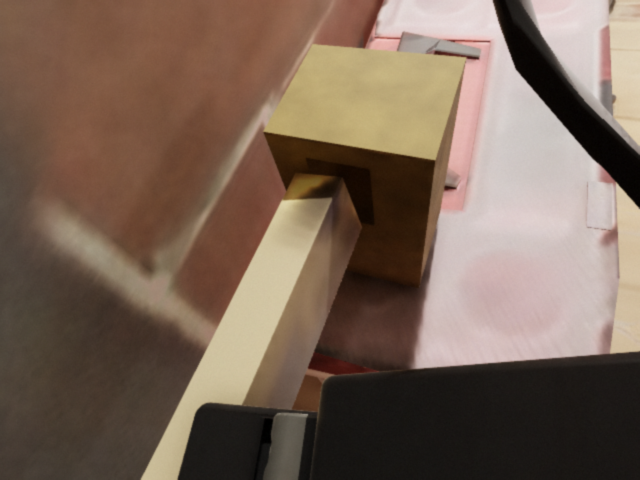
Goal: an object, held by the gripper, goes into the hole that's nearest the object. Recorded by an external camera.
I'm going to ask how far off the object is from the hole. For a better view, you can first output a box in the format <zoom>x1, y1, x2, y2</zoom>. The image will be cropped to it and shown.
<zoom>140, 120, 470, 450</zoom>
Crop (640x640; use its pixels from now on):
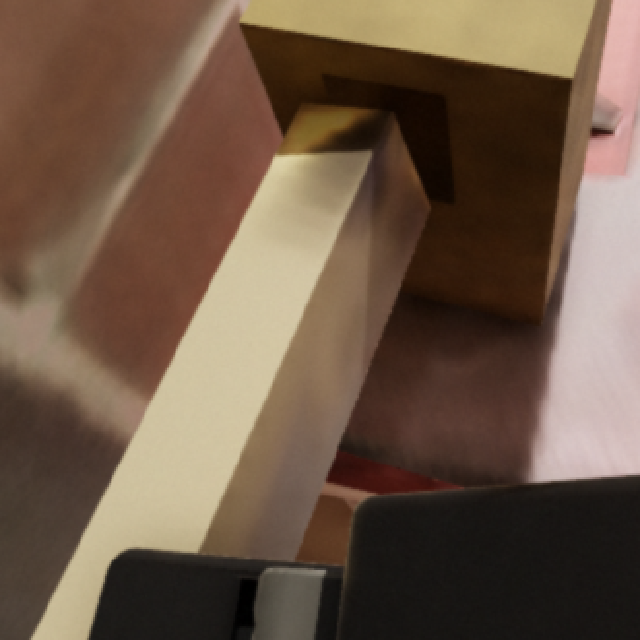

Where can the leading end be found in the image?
(370, 157)

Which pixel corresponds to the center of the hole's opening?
(393, 144)

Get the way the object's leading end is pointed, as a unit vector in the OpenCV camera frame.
[0.36, -0.83, 0.43]

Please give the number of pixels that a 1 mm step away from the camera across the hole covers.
2.5

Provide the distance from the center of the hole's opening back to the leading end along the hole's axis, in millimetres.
3.4

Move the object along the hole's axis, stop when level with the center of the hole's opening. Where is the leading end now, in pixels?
(376, 144)

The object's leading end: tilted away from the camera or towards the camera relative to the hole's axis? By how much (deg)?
0°

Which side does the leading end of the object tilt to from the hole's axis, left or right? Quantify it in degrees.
1° right

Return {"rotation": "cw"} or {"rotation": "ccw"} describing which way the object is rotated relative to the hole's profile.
{"rotation": "ccw"}

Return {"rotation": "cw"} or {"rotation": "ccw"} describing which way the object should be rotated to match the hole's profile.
{"rotation": "cw"}

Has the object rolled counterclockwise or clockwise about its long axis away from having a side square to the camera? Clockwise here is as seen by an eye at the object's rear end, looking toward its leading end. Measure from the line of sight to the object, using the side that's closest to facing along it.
counterclockwise

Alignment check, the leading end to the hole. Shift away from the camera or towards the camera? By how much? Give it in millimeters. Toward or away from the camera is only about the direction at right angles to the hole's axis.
3.0 mm towards

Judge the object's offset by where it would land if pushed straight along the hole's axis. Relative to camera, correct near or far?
Near
